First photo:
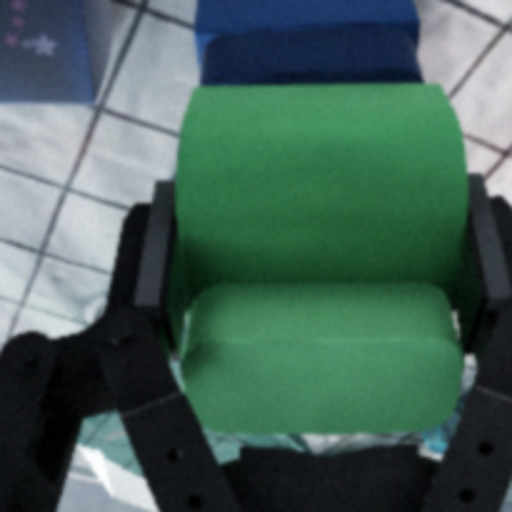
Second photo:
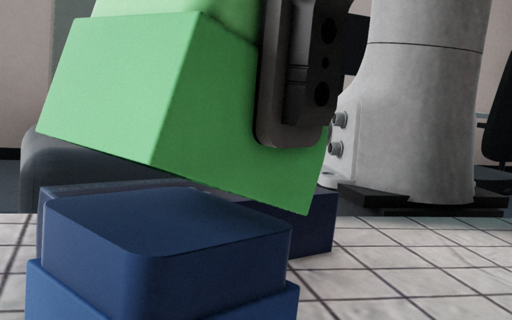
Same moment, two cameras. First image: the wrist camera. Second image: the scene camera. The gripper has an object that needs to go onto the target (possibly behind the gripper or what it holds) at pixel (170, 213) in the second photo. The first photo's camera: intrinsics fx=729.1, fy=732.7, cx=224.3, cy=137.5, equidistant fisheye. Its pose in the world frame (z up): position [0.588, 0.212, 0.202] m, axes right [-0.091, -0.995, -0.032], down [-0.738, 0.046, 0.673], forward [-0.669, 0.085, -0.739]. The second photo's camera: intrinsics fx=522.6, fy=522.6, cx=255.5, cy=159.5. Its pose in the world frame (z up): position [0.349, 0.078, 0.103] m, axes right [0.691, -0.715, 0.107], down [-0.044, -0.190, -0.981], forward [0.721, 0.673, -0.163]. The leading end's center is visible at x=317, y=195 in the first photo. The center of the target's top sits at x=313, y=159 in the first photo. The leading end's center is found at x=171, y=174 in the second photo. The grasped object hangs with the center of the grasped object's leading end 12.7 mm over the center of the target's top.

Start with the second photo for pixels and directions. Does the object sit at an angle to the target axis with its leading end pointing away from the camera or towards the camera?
towards

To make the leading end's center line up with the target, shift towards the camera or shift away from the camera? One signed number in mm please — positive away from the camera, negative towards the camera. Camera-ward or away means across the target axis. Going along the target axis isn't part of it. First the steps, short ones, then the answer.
The second photo: leading end at x=171, y=174, target at x=170, y=213
The first photo: leading end at x=317, y=195, target at x=313, y=159
Let g be the gap along the axis, d the offset away from the second photo's camera, and s the offset to the right in the second photo
s ≈ -0.5 mm
In the second photo it looks 12.0 mm out along the axis: 0.96 g + 0.28 d = 12.0
In the first photo it looks 0.4 mm across the axis (right is positive): -0.76 d + 0.65 s = 0.4
Solving: g = 12.8 mm, d = -1.0 mm
So: 1.0

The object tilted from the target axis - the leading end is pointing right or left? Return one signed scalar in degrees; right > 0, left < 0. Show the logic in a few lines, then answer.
Leading end at x=171, y=174
50 mm back along its center line: x=220, y=22
If it were straight, that would be at x=185, y=6
The difference has a component of 37.6 px right
At about 3.32 px/mm, that's 37.6 / 3.32 = 11.3 mm
Its back end leans asin(11.3 / 50) = 13° that way, so its leading end points left
So: -13

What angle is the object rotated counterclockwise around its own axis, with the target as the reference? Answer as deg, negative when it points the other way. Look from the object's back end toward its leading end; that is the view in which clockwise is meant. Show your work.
Across its leading end, its midline runs from x=82, y=145 to x=239, y=195
Matched to the target, that would run from x=83, y=145 to x=238, y=195
So it's rolled about 1° clockwise
So: -1
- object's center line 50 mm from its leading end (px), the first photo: x=323, y=312
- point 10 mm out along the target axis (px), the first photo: x=315, y=185
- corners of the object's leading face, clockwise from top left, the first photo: x=192, y=86, x=442, y=82, x=424, y=288, x=208, y=290
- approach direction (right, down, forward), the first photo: [0.03, -0.67, 0.74]
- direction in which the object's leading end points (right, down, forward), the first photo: [0.08, -0.42, 0.91]
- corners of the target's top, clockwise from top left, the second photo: x=32, y=199, x=185, y=184, x=304, y=227, x=143, y=262
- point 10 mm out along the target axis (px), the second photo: x=172, y=182
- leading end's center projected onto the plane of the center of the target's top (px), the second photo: x=168, y=214
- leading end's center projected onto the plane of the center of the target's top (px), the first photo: x=315, y=161
